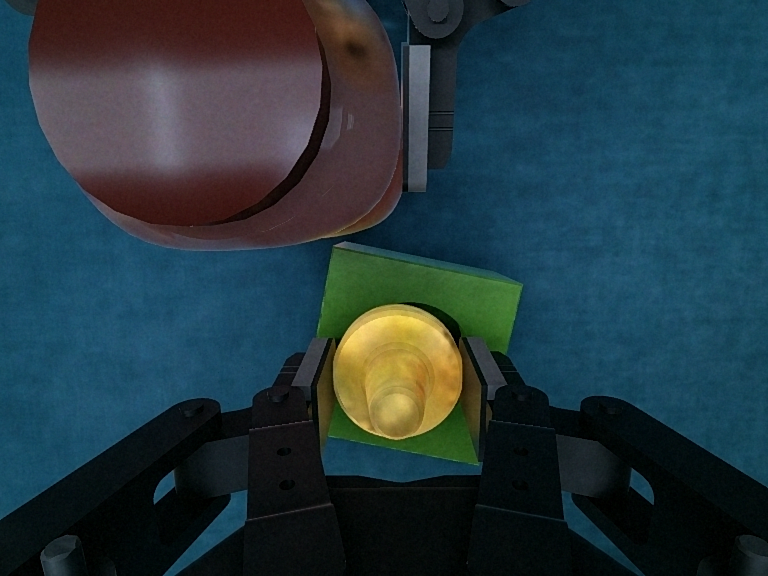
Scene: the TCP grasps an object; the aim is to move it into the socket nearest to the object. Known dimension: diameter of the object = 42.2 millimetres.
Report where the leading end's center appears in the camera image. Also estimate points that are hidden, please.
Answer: (397, 364)
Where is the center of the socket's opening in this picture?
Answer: (410, 364)
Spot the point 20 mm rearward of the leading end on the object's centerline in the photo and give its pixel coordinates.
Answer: (397, 380)
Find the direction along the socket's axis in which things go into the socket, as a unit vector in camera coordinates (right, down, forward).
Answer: [0.01, -0.13, 0.99]
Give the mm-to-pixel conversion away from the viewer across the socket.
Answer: 2.8
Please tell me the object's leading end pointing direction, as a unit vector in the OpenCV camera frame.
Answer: [0.03, -0.08, 1.00]
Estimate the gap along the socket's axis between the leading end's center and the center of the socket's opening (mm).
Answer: 1
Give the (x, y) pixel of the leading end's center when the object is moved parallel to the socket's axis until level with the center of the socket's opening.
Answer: (397, 362)
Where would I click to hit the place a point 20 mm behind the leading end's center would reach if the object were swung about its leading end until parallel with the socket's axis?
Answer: (398, 383)
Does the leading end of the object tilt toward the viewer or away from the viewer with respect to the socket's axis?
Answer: Away
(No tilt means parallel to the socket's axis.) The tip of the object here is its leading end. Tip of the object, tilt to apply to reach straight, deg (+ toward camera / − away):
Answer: 3°
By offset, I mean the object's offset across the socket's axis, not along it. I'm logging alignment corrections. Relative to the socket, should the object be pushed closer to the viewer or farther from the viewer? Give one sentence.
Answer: It should be pushed farther from the viewer.
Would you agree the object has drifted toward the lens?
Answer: Yes
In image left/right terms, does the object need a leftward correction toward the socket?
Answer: No
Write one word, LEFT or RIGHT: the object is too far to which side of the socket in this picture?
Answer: LEFT
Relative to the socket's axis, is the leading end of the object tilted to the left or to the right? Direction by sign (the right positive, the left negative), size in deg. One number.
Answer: 1
